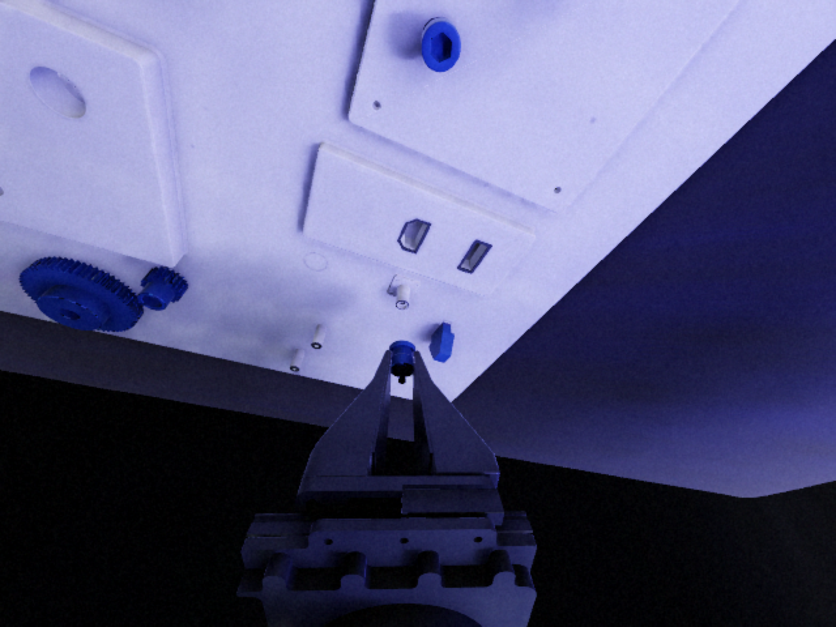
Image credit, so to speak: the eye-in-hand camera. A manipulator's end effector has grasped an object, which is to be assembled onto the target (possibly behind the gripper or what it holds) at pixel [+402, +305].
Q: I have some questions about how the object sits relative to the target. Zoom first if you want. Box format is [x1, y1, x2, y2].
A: [340, 270, 480, 410]
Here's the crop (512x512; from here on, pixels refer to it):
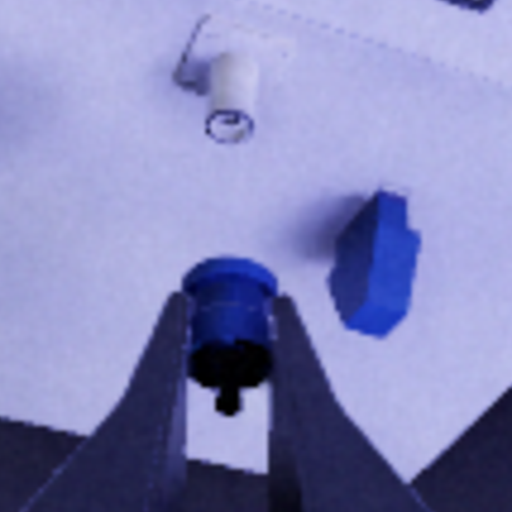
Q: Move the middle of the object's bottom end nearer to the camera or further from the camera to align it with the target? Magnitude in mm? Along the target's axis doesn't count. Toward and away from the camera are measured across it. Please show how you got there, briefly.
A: Leading end at [229, 284], target at [229, 128]
Gap along the axis ≈ 33.9 mm
Pushed straight on, it lands at [239, 122]
Its miss has a component of 6.5 px nearer to the camera
Scale that way ≈ 4.08 px/mm
Offset = 6.5 / 4.08 = 1.6 mm
So: further, 1.6 mm
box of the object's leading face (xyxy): [181, 253, 278, 314]
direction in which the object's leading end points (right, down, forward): [-0.01, -0.72, 0.70]
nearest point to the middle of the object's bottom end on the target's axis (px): [218, 290]
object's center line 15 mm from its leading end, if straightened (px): [224, 370]
